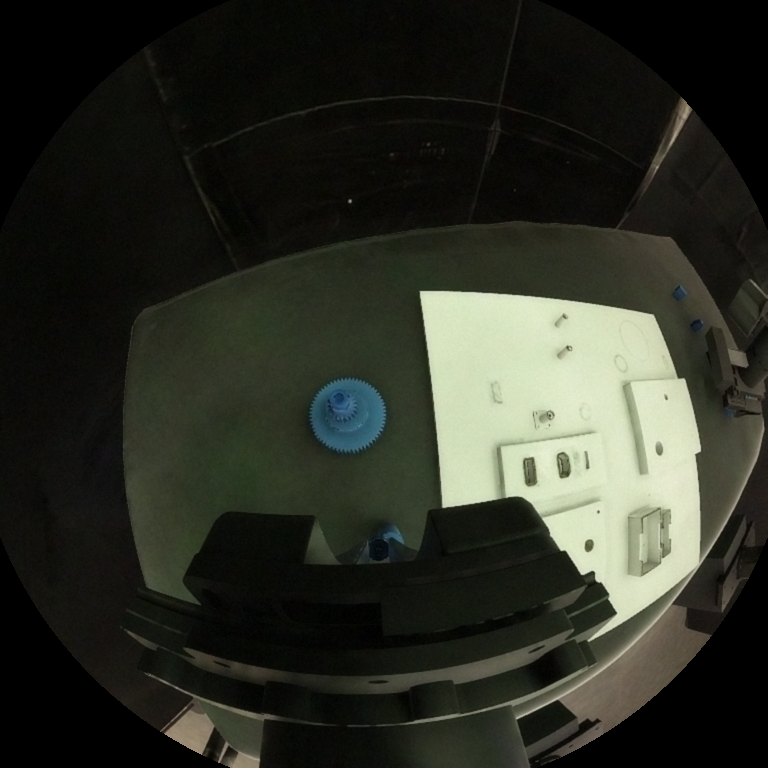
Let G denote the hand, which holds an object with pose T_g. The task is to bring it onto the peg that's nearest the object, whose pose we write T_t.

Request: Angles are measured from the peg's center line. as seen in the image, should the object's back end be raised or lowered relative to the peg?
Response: it should be lowered.
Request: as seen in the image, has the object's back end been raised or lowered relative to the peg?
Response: it's been raised.
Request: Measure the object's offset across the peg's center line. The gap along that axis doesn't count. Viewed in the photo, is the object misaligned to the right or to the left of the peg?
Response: Left
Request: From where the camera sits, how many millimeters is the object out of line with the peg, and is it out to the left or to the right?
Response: 7.7 mm, to the left
